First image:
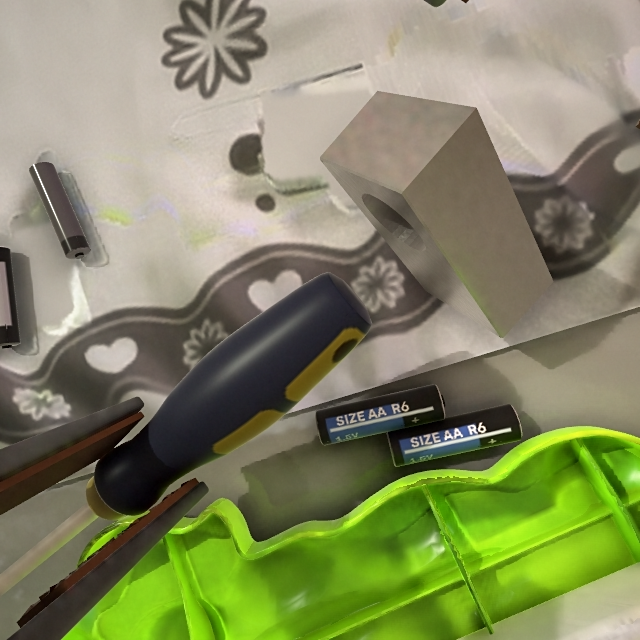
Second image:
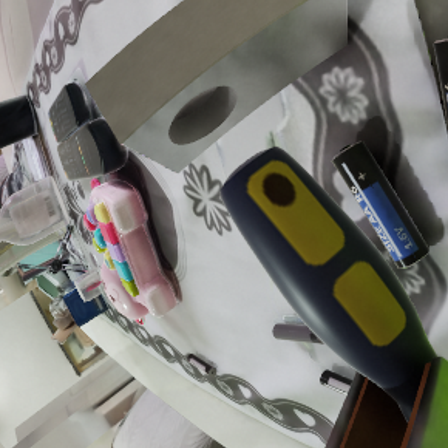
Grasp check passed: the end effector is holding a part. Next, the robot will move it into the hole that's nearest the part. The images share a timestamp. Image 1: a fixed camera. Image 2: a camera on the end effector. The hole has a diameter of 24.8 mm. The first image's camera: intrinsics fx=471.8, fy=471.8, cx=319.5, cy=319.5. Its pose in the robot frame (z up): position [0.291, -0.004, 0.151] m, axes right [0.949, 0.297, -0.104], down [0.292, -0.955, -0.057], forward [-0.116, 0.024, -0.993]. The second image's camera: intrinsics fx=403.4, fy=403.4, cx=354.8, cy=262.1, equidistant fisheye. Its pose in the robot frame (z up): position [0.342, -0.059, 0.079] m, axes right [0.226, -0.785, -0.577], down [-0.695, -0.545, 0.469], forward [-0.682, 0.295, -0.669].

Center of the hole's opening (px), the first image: [393, 222]
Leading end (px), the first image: [354, 295]
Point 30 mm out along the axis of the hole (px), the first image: [326, 298]
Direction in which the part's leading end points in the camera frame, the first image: [0.76, -0.62, -0.19]
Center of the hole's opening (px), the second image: [203, 116]
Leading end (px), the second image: [244, 164]
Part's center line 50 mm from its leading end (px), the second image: [354, 303]
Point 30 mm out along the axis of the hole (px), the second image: [259, 188]
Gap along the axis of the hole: 23.9 mm
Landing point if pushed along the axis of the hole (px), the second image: [199, 105]
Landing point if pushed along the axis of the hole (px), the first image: [409, 232]
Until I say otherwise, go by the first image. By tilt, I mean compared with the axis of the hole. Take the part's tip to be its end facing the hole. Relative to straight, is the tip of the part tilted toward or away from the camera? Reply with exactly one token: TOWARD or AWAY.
TOWARD
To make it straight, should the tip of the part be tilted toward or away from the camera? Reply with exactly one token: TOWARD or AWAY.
AWAY
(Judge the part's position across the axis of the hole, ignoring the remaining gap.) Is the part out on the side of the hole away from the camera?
No
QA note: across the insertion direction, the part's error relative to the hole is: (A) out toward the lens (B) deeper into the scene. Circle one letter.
A
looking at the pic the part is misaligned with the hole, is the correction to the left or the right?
to the left
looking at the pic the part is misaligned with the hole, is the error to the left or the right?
to the right
